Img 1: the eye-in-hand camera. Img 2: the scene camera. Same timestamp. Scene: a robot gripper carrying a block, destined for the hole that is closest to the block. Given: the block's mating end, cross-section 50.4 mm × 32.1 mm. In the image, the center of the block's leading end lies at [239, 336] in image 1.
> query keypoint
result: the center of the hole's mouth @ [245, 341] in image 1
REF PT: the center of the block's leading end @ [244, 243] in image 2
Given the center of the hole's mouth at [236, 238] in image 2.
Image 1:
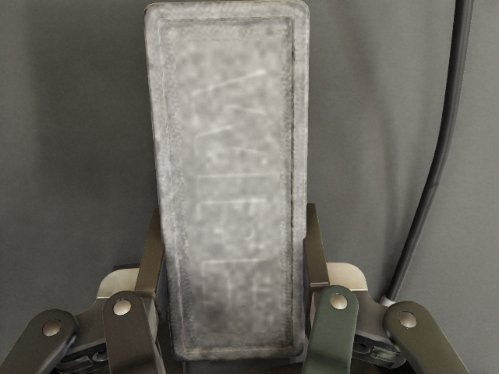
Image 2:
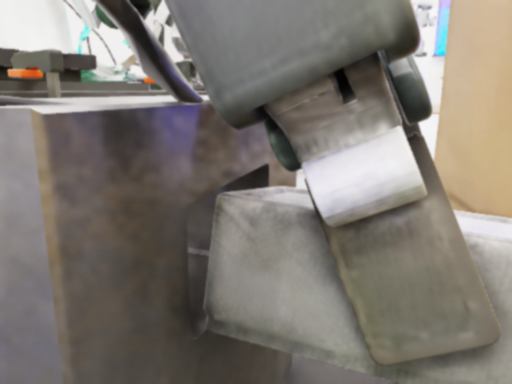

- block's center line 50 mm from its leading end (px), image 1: [234, 223]
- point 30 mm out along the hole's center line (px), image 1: [243, 277]
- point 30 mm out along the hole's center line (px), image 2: [349, 253]
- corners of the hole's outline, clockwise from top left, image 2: [185, 201], [268, 162], [268, 261], [191, 345]
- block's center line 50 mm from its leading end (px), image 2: [441, 282]
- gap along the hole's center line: 0.0014 m
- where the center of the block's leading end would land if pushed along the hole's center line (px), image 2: [239, 242]
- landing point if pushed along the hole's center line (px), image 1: [239, 339]

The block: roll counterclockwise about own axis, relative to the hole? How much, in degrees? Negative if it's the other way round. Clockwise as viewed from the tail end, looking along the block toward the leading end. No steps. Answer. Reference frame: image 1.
-11

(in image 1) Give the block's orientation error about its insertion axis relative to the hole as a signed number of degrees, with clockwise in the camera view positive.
11°

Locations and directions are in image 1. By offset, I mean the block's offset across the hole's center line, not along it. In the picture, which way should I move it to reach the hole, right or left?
right

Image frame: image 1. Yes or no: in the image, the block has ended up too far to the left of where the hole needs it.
Yes

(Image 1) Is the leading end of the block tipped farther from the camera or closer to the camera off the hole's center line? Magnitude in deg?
closer, 3°

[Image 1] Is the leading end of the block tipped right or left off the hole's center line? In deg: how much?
right, 1°

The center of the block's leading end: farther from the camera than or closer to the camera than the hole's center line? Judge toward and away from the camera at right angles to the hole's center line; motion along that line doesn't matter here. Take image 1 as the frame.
farther

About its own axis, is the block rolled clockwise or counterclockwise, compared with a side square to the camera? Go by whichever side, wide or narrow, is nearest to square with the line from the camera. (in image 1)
clockwise

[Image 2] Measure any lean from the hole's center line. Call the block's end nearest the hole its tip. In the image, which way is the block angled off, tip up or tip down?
Tip up

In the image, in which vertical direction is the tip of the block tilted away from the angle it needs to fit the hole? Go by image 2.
Up

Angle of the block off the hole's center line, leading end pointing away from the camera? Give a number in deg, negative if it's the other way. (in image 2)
-1

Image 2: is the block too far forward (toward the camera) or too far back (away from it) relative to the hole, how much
too far back, 2.7 mm

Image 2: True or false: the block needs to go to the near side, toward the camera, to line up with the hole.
True
